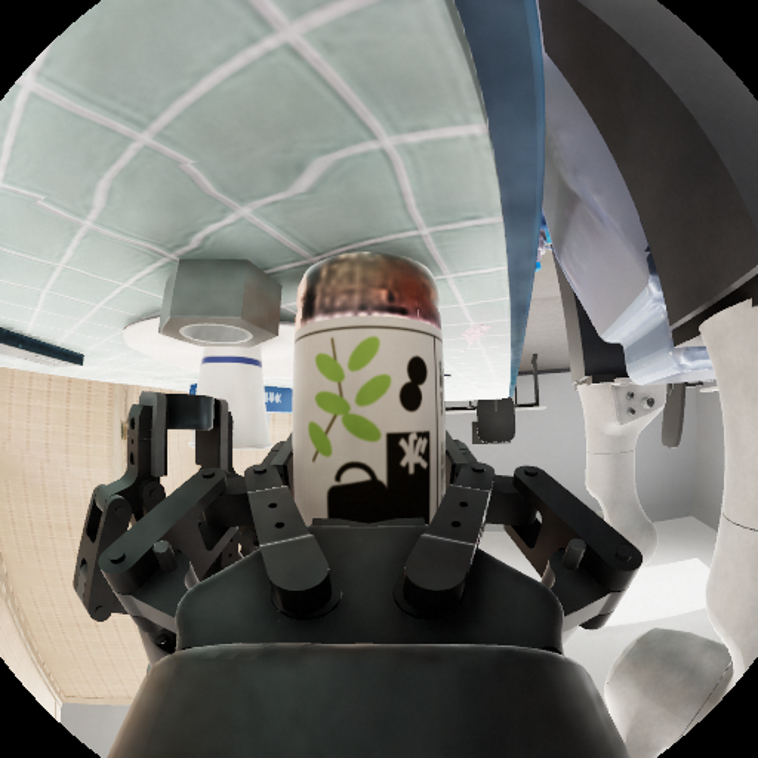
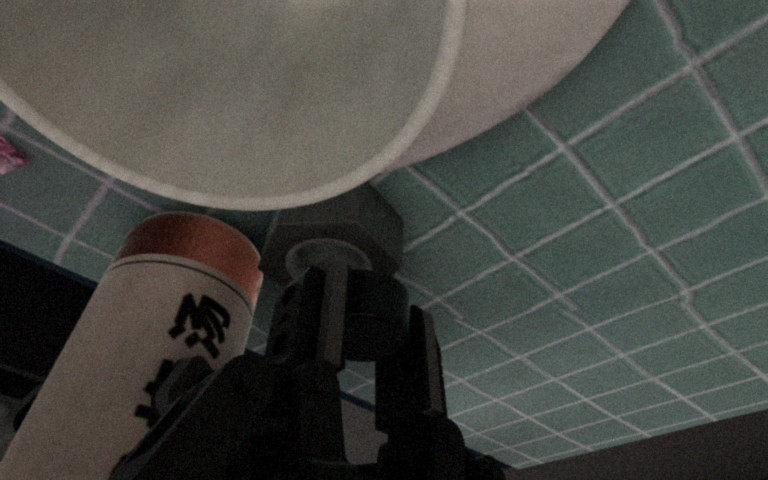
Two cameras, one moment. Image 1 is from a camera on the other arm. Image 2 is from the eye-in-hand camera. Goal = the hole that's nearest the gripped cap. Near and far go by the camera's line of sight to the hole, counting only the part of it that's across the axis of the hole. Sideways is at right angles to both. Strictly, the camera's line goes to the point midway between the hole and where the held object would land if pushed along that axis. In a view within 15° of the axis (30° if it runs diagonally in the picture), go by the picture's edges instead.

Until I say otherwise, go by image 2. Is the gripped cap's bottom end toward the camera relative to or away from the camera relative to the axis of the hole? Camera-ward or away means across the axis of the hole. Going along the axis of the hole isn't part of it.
toward
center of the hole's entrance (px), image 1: (215, 334)
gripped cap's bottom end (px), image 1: (185, 396)
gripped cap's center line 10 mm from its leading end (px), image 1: (184, 416)
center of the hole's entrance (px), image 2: (328, 267)
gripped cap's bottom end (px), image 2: (364, 297)
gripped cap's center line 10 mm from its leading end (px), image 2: (361, 323)
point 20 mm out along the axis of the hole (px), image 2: (322, 309)
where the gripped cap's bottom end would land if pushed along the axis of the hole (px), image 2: (369, 237)
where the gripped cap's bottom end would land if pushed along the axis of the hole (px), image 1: (188, 342)
